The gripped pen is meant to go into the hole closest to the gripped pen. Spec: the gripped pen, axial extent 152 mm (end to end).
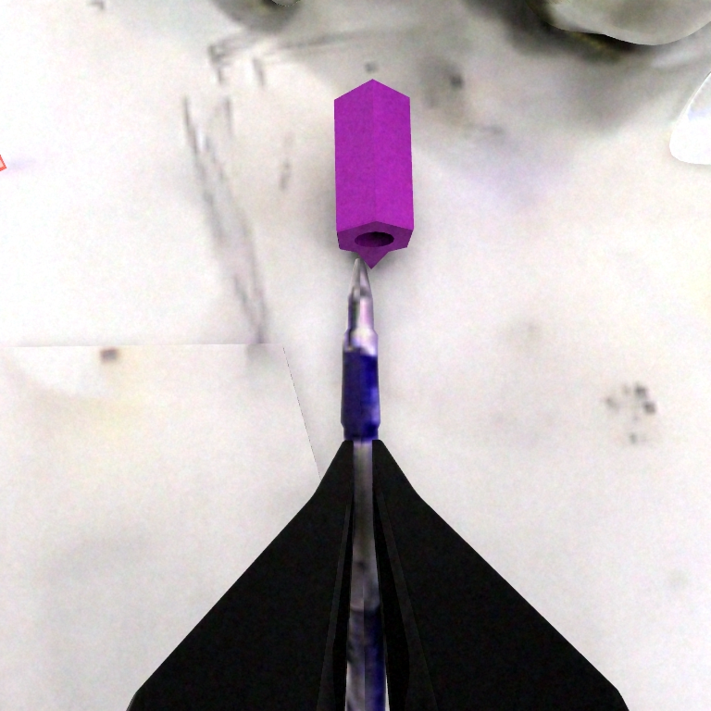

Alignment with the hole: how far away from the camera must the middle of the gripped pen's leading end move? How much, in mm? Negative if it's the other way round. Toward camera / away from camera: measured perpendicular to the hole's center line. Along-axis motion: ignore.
-1.7
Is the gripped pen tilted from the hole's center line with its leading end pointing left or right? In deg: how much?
Right, 1 deg
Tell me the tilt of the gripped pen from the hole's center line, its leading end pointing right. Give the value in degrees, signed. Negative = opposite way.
1
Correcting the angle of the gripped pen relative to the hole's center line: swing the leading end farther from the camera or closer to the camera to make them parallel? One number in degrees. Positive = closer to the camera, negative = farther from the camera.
1
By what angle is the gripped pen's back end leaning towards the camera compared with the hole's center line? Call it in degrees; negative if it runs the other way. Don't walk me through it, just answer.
1
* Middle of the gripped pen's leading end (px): (359, 259)
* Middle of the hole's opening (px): (374, 240)
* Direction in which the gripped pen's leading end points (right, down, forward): [-0.01, -1.00, 0.08]
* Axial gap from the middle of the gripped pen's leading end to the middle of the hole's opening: 5.8 mm
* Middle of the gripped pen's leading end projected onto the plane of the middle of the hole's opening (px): (359, 242)
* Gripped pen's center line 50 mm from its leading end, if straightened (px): (362, 406)
